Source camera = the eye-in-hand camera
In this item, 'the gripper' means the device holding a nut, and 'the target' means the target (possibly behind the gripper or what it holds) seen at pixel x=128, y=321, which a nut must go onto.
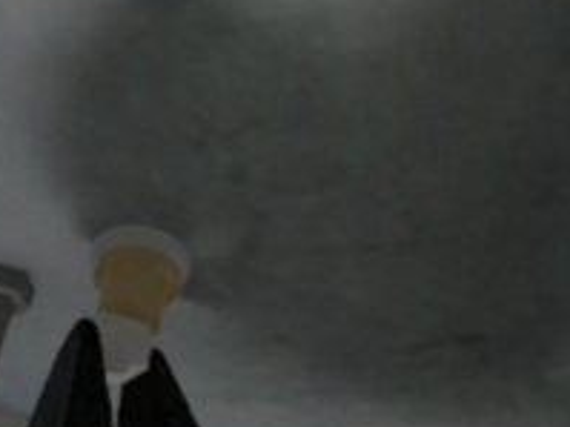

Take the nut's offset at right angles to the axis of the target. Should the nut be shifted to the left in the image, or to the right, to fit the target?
It should be shifted to the right.

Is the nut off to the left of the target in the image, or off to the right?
It's off to the left.

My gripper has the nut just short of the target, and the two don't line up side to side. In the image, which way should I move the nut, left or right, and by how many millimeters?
Right, 1.5 mm

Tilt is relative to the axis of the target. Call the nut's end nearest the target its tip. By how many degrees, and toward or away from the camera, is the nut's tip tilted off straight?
5.6 degrees, toward the camera.

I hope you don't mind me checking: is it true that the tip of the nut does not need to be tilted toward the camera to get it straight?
Yes

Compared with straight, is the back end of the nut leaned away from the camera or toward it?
Away from the camera
